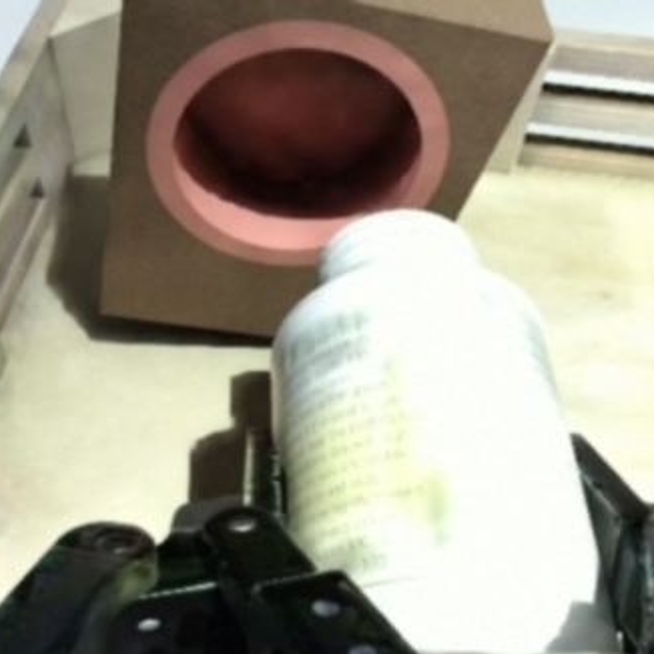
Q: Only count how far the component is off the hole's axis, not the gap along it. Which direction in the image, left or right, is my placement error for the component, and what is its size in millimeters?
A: Right, 20.2 mm

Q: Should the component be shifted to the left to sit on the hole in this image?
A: Yes

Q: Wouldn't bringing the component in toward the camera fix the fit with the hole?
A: Yes
